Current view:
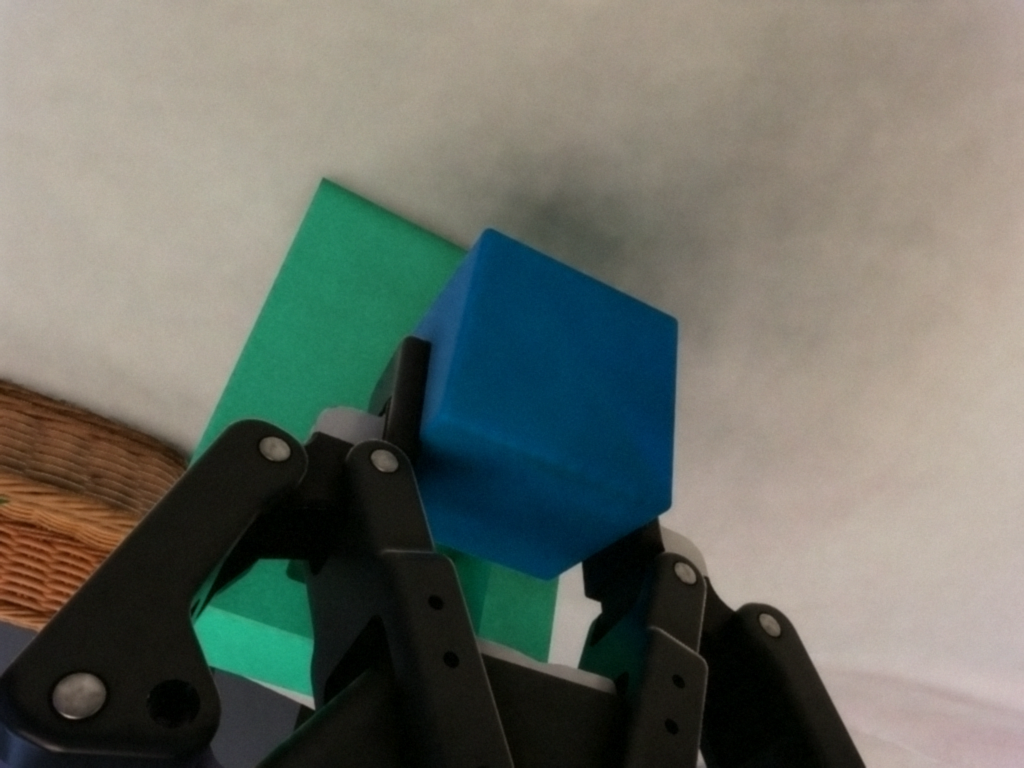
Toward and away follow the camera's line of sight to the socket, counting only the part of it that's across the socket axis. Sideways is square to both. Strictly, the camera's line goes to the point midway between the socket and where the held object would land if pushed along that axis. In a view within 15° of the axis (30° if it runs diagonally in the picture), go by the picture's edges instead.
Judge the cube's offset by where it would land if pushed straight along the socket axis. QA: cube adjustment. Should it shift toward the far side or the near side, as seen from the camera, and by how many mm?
Near side, 5.8 mm

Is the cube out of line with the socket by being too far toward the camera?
No
